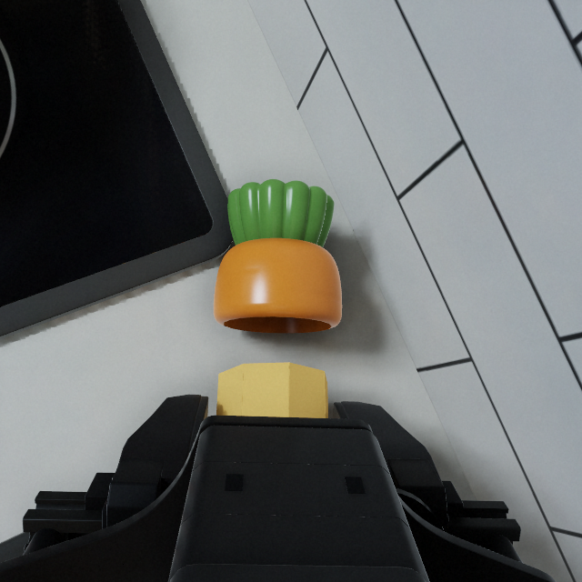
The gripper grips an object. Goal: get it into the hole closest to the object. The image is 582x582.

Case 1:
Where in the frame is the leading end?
[274, 378]
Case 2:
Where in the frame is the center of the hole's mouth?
[277, 325]
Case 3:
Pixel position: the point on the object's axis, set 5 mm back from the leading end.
[273, 395]
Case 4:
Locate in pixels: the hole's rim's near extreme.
[277, 316]
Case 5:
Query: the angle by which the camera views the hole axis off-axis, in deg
81 degrees
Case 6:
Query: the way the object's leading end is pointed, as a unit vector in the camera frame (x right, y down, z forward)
[0.01, -0.92, 0.40]
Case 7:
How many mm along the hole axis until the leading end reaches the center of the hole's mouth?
15 mm
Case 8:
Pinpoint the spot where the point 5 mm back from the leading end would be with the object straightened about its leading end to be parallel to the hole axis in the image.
[273, 396]
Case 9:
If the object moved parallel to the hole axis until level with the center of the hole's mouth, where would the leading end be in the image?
[275, 325]
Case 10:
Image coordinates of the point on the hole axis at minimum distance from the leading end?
[276, 378]
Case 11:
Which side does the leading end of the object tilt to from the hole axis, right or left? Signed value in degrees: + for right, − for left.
0
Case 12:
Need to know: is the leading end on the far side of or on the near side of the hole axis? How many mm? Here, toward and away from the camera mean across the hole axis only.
0 mm
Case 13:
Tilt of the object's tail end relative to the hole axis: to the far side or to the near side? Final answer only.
Near side
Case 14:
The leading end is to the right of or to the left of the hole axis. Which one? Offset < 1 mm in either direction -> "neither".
neither
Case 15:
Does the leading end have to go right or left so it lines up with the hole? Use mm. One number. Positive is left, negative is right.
0
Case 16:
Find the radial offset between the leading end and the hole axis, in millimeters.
0 mm
